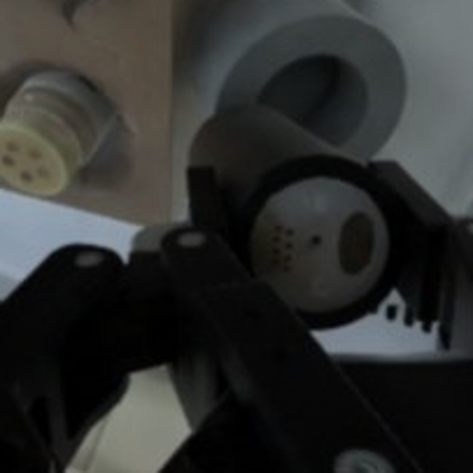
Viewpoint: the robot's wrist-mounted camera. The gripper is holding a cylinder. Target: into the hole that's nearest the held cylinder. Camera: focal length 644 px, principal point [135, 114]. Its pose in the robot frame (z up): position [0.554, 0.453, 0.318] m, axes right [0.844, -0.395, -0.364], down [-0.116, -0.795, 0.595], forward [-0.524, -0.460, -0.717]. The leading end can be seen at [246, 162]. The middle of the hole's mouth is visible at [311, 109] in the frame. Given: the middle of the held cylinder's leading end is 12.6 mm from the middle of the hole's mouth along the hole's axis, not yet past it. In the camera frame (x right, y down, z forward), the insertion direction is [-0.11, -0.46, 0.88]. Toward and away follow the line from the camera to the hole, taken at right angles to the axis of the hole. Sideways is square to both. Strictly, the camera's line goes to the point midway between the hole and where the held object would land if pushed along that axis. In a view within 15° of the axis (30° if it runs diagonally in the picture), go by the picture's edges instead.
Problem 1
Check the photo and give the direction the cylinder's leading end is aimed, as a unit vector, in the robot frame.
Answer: [-0.49, -0.37, -0.79]
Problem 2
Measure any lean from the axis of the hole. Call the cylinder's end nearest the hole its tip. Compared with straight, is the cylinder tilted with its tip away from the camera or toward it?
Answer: It's tilted with its tip away from the camera.
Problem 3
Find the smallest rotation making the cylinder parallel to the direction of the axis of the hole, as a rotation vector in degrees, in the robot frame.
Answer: [19, -2, -11]
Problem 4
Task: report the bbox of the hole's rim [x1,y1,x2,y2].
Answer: [254, 54, 368, 159]
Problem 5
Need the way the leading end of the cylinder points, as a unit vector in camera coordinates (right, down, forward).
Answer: [0.02, -0.12, 0.99]
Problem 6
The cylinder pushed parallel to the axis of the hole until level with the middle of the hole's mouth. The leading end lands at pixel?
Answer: [237, 144]
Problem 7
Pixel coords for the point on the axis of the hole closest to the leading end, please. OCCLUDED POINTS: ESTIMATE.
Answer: [324, 125]
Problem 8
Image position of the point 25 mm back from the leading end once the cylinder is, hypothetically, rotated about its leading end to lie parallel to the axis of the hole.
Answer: [267, 204]
